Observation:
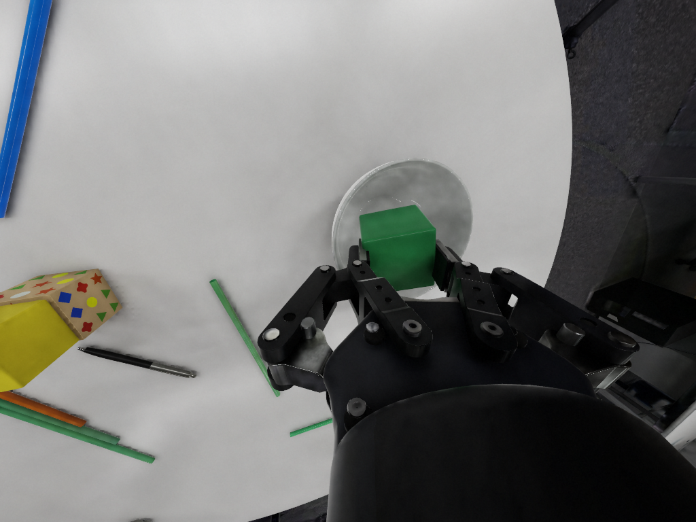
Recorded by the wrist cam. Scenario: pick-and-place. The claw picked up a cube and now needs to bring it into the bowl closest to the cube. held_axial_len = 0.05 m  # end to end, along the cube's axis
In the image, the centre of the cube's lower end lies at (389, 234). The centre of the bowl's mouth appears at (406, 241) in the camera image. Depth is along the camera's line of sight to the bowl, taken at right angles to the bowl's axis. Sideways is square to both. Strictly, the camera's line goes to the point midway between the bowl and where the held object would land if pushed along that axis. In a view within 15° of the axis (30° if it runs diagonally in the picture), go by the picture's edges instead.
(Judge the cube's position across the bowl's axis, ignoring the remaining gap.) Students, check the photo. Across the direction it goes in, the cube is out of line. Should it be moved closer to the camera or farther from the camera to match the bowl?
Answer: Farther
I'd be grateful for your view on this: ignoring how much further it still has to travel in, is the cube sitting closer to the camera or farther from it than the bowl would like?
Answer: closer
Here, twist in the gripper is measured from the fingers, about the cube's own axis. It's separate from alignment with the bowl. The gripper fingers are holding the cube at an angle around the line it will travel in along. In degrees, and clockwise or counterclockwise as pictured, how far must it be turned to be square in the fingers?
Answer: 11 degrees, clockwise
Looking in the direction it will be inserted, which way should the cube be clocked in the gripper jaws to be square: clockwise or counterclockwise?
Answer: Clockwise
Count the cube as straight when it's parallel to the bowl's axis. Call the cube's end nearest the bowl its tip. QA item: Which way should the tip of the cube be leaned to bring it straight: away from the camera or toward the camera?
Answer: The tip should be leaned 7° toward the camera.
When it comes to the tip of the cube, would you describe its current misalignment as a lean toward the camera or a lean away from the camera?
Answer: Away
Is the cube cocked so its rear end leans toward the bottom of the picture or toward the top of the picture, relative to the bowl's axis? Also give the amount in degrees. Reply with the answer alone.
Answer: Down, 14°
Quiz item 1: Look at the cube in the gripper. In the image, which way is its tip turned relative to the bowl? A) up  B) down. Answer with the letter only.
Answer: A
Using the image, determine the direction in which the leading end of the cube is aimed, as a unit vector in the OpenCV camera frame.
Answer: [0.00, -0.54, 0.84]
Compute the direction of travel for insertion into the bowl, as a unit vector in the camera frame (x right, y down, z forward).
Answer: [-0.23, -0.42, 0.88]
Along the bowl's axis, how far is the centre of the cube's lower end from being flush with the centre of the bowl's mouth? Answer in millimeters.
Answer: 12.0 mm
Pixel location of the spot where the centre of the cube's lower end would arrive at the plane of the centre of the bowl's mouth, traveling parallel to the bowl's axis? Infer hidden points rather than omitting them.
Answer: (384, 230)
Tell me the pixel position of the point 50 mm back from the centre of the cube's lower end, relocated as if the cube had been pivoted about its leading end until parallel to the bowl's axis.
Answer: (418, 256)
